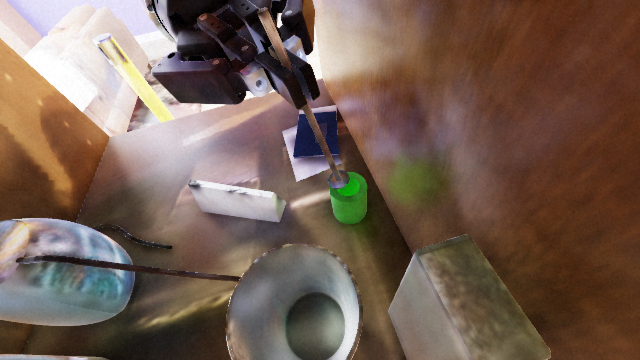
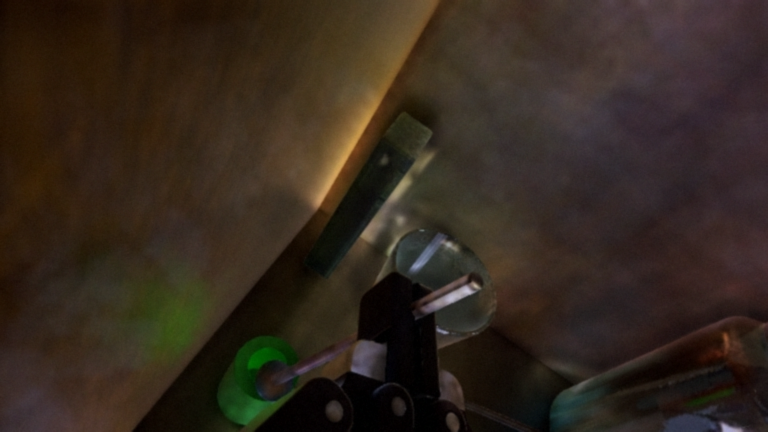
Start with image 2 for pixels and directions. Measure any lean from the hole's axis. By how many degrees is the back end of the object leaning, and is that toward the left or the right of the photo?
8°, toward the right.
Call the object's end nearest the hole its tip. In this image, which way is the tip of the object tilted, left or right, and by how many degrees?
Left, 8 degrees
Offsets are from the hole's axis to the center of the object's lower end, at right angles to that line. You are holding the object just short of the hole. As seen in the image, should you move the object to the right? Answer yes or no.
No
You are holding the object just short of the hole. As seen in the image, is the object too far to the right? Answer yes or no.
Yes
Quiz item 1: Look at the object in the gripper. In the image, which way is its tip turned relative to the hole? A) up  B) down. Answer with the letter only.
A
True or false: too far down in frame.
True
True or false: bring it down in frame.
False
